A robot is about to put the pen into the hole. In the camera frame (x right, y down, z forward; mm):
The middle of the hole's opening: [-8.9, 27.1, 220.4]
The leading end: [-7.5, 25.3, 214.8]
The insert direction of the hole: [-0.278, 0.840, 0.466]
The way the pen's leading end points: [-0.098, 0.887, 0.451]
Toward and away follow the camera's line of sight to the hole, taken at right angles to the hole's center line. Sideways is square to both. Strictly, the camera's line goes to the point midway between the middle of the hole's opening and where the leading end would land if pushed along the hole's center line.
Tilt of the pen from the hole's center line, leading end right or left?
right
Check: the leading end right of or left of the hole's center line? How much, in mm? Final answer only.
right, 0.8 mm
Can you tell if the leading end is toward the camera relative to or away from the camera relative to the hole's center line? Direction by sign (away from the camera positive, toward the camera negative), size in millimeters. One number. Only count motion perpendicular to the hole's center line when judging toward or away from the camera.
-3.9
